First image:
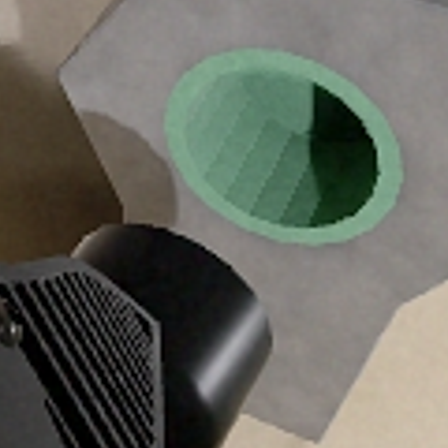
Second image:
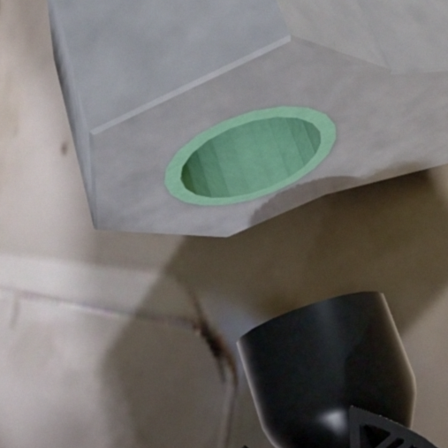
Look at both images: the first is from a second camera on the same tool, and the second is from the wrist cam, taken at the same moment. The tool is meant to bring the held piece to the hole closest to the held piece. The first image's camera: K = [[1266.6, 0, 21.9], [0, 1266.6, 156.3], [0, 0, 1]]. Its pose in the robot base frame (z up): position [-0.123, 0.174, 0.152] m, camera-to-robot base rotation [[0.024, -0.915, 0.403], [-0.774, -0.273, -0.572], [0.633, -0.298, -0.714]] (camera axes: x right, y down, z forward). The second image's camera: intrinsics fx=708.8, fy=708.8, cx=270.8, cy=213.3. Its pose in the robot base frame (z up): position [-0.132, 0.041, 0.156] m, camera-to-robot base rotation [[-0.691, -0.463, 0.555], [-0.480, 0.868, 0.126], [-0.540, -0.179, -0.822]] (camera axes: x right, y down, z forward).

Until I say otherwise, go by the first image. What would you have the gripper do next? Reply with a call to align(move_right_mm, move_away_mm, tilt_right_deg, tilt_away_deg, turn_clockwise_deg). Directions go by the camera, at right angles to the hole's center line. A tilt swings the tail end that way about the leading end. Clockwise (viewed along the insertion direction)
align(2.7, -2.1, 3, -1, 0)
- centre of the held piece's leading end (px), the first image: x=169, y=308
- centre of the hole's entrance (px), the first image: x=278, y=151
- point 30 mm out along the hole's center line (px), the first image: x=197, y=304
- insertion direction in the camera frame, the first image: [0.45, -0.61, 0.65]
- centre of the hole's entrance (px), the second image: x=251, y=160
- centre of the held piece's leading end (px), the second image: x=310, y=320
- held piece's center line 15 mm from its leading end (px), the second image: x=339, y=406
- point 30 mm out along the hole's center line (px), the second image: x=304, y=311
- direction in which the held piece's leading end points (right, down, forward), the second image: [-0.30, -0.89, 0.33]
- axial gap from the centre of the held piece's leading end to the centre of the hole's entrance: 0.0310 m
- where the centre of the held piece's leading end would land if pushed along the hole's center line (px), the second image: x=256, y=167
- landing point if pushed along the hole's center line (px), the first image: x=255, y=151
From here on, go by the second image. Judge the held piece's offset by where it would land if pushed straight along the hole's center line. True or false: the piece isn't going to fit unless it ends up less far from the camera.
True
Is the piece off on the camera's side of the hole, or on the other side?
the other side
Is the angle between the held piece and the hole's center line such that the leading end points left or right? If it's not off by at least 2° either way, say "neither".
neither
